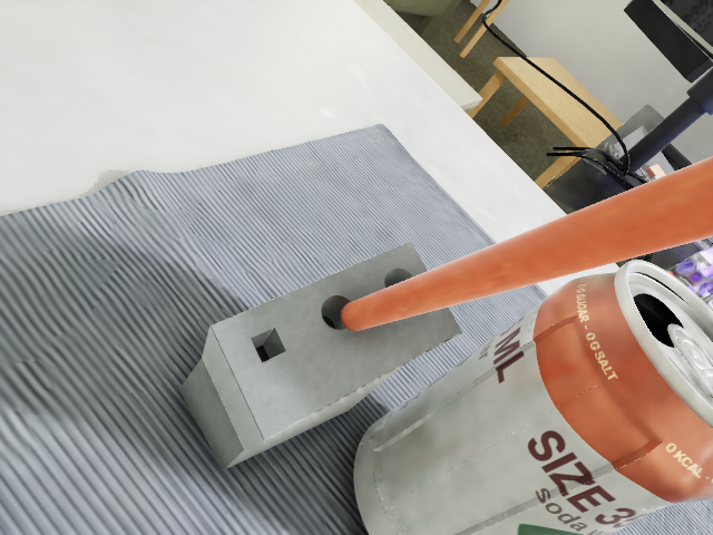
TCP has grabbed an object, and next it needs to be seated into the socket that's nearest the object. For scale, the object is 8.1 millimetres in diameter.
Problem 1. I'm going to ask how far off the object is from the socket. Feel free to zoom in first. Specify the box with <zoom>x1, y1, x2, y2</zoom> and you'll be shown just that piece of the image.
<zoom>300, 260, 420, 380</zoom>
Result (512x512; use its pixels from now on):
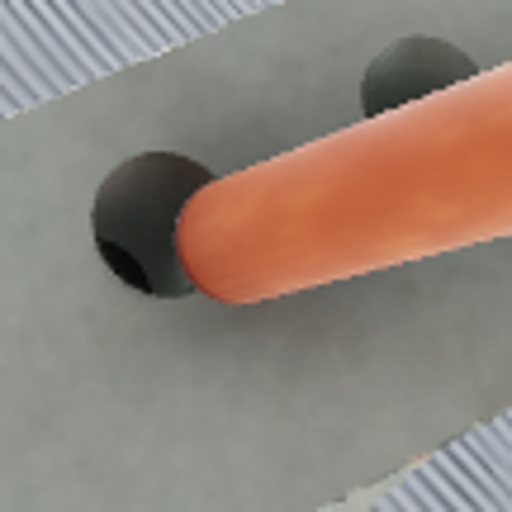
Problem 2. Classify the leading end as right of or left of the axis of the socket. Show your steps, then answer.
Leading end at (229, 243), socket at (165, 223)
Gap along the axis ≈ 0.7 mm
Pushed straight in, it lands at (226, 246)
Its miss has a component of 61.5 px right
Scale that way ≈ 14.72 px/mm
Offset = 61.5 / 14.72 = 4.2 mm
=> Right
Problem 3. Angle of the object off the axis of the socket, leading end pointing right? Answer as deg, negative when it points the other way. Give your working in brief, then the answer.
Leading end at (229, 243)
20 mm back along its center line: (362, 198)
If it were straight, that would be at (335, 147)
The difference has a component of 27.5 px right
At about 16.45 px/mm, that's 27.5 / 16.45 = 1.7 mm
Its back end leans asin(1.7 / 20) = 5° that way, so its leading end points left
=> -5
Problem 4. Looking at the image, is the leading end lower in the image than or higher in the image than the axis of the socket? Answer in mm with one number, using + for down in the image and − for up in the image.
+1.1
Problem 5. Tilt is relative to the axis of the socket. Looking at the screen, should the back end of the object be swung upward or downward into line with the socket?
upward
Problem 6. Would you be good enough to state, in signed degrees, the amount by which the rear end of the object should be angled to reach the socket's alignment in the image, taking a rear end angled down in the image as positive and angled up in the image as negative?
-8°
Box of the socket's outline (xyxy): [91, 151, 237, 297]
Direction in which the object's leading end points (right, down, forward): [-0.38, 0.21, 0.90]
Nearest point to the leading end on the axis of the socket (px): (168, 220)
